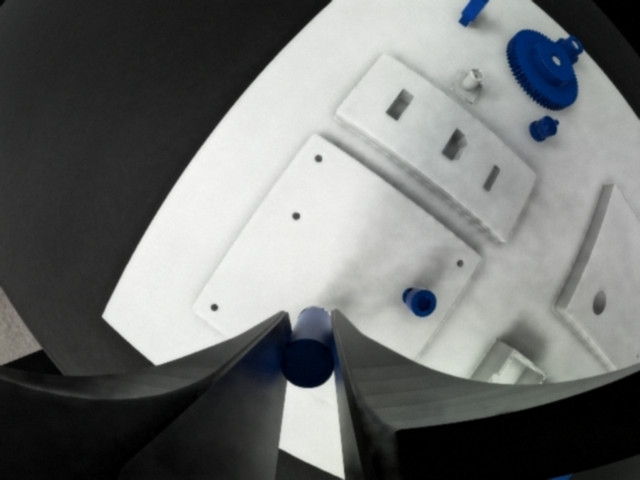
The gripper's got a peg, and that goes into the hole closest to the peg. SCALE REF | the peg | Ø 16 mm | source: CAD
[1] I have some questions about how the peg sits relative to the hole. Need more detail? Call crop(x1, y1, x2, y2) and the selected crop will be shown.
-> crop(260, 280, 370, 390)
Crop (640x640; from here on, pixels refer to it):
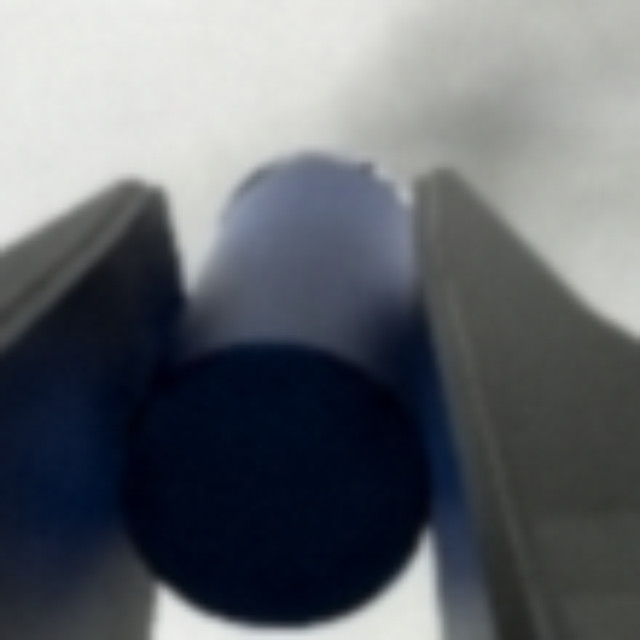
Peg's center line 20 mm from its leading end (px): (306, 333)
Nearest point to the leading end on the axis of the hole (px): (322, 297)
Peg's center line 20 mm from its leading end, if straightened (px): (324, 339)
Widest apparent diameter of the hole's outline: 204 px
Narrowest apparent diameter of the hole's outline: 194 px
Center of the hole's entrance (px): (320, 251)
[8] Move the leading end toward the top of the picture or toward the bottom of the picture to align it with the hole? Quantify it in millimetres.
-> Down, 3 mm
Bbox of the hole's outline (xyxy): [219, 152, 422, 346]
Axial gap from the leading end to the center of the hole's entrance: 14 mm
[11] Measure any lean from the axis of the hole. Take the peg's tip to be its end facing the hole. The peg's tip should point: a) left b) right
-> a
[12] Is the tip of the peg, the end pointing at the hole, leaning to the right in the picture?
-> Yes
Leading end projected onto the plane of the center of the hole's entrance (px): (320, 216)
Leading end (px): (321, 259)
